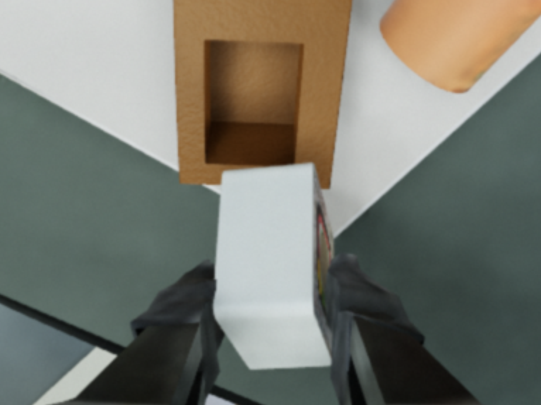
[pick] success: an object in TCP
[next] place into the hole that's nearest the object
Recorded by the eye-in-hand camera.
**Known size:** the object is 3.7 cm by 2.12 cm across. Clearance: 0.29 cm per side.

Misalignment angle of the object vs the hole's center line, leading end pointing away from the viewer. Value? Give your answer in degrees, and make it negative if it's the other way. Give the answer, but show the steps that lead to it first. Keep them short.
Leading end at [282, 203]
30 mm back along its center line: [279, 314]
If it were straight, that would be at [282, 293]
The difference has a component of 25.7 px away from the viewer
At about 2.92 px/mm, that's 25.7 / 2.92 = 8.8 mm
Its tail end leans asin(8.8 / 30) = 17° that way, so its leading end points toward the viewer
So: -17

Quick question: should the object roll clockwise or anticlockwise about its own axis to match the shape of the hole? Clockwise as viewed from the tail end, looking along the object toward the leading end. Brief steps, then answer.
Across its leading end, its midline runs from [240, 206] to [324, 199]
Matched to the hole, that would run from [239, 201] to [324, 205]
So it's rolled about 13° anticlockwise
So: clockwise

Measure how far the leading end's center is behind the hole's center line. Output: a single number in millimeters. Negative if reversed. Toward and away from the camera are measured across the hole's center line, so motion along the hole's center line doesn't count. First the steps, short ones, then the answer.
Leading end at [282, 203], hole at [251, 106]
Gap along the axis ≈ 37.9 mm
Pushed straight in, it lands at [281, 115]
Its miss has a component of 8.2 px away from the viewer
Scale that way ≈ 2.89 px/mm
Offset = 8.2 / 2.89 = 2.8 mm
So: 2.8

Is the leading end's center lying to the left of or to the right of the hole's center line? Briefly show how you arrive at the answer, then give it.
Leading end at [282, 203], hole at [251, 106]
Gap along the axis ≈ 37.9 mm
Pushed straight in, it lands at [281, 115]
Its miss has a component of 30.5 px to the right
Scale that way ≈ 3.52 px/mm
Offset = 30.5 / 3.52 = 8.7 mm
So: right

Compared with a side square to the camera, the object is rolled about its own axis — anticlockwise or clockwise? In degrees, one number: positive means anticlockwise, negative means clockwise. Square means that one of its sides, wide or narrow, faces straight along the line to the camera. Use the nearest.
11
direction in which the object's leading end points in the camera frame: [0.01, -0.87, 0.49]
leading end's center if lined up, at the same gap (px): [247, 193]
